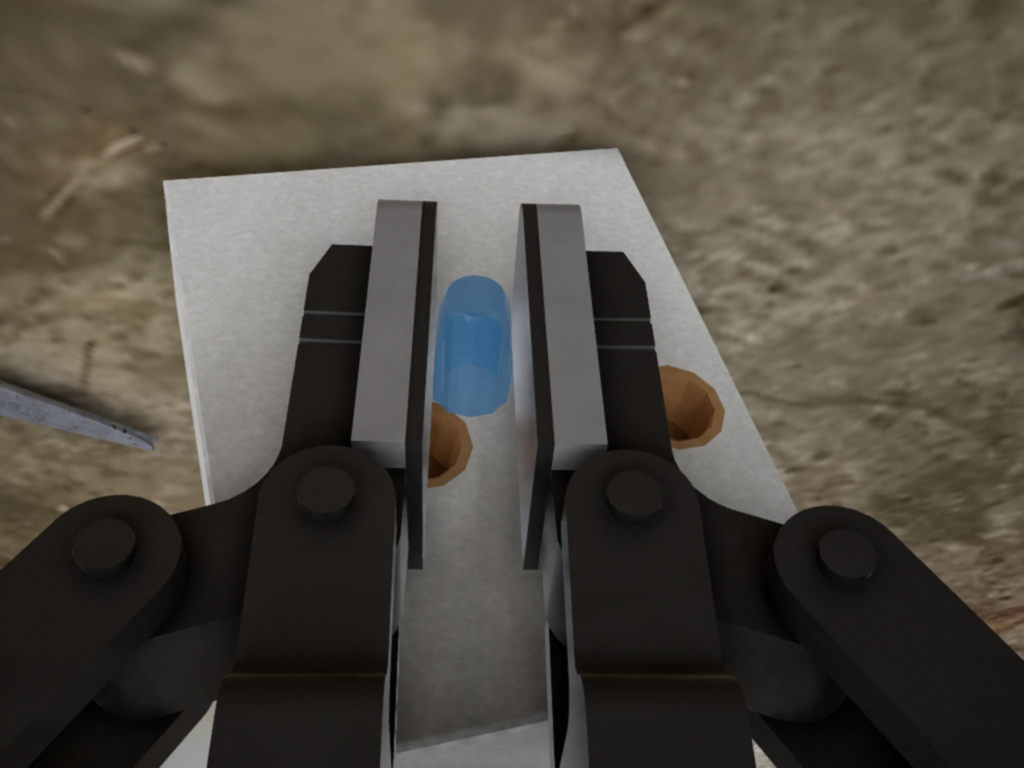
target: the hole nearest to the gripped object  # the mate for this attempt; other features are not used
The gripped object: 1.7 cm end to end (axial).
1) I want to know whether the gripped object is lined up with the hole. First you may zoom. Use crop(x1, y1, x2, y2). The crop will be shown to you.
crop(330, 240, 650, 560)
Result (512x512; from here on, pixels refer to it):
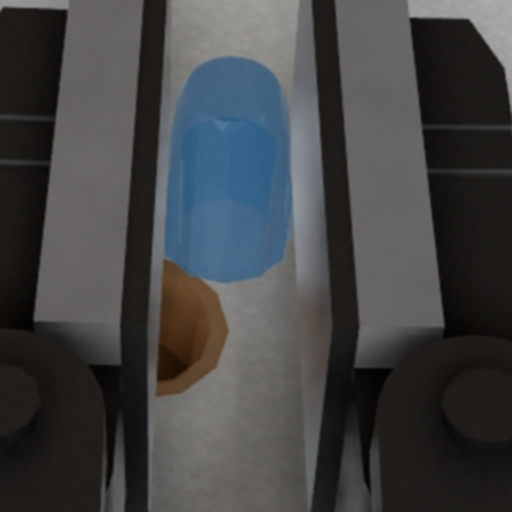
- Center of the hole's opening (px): [138, 324]
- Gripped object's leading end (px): [224, 234]
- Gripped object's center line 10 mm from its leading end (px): [229, 151]
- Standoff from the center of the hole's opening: 7 mm
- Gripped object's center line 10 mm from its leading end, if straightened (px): [239, 156]
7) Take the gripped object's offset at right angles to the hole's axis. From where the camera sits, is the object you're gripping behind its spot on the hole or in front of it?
Behind
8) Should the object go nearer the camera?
Yes
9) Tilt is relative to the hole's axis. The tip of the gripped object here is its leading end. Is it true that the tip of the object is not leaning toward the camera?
No
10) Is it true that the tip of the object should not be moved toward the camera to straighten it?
Yes
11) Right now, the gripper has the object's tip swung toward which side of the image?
Right
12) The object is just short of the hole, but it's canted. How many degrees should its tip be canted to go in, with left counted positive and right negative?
+5°
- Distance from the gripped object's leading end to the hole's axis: 8 mm
